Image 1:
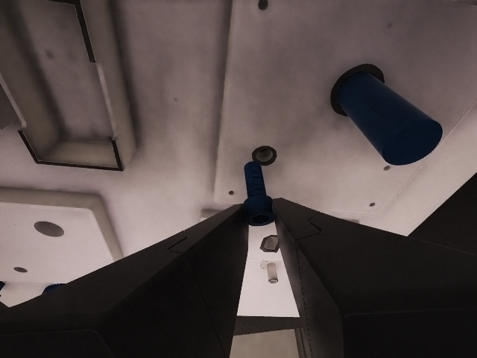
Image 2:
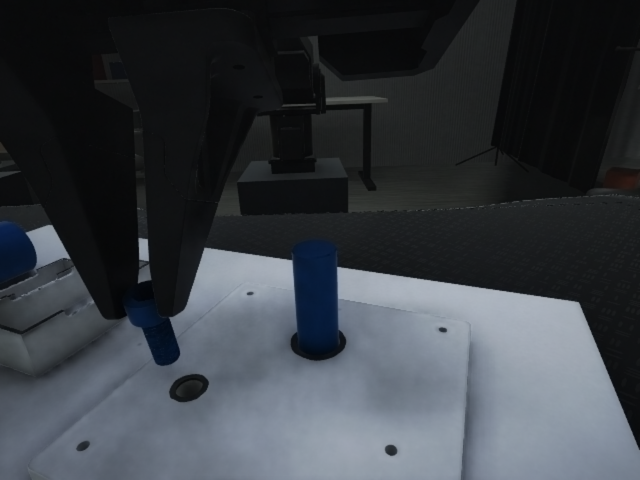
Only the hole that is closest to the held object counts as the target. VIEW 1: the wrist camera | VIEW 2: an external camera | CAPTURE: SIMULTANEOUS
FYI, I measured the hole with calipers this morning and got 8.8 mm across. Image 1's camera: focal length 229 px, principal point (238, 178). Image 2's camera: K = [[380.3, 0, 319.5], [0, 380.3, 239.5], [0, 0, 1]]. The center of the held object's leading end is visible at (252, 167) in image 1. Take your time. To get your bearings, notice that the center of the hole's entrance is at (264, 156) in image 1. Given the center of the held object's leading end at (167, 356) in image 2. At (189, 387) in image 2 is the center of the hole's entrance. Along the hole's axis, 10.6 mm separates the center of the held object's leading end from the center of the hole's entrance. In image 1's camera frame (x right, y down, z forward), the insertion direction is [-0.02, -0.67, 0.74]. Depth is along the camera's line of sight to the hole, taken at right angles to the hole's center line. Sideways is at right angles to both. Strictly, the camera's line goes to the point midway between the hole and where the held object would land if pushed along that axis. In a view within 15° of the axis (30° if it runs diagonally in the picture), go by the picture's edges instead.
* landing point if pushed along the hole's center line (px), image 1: (251, 154)
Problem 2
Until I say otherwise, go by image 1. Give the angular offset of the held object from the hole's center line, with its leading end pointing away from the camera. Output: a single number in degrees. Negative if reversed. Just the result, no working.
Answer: -11
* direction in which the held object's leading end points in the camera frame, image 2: [0.02, 0.84, 0.54]
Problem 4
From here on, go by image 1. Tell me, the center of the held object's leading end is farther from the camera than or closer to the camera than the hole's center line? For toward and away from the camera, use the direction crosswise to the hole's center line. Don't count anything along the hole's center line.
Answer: closer
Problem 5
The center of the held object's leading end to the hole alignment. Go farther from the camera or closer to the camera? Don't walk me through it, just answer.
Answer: farther
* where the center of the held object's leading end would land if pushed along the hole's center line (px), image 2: (173, 381)
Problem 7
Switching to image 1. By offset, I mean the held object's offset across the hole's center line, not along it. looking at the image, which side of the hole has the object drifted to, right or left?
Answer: left
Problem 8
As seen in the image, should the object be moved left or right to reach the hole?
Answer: Right
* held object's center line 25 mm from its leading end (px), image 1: (259, 212)
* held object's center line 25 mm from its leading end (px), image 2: (147, 300)
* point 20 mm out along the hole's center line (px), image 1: (269, 182)
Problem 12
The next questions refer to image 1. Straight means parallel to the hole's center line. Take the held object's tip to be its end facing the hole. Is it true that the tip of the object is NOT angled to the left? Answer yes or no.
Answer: no
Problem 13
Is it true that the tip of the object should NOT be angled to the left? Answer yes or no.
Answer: yes
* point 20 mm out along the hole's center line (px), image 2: (178, 338)
